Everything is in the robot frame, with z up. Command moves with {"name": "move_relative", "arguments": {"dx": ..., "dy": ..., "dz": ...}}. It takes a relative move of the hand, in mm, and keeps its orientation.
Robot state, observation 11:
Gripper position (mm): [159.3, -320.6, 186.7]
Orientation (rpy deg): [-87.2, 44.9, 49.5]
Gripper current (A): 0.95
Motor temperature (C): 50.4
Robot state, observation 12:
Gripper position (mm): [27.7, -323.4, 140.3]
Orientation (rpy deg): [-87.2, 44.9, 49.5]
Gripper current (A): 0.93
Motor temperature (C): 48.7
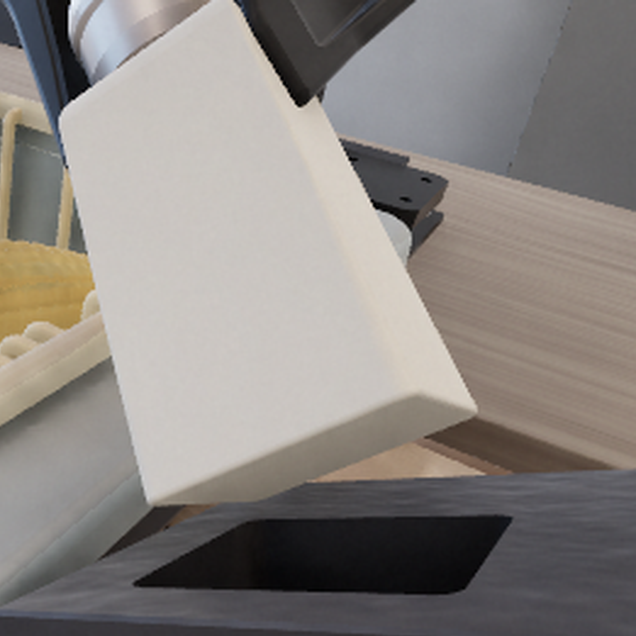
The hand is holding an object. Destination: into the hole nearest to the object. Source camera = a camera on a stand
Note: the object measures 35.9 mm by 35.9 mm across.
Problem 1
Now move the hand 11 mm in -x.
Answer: {"name": "move_relative", "arguments": {"dx": -11.0, "dy": 0.0, "dz": 0.0}}
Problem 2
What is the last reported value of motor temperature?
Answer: 48.7 C
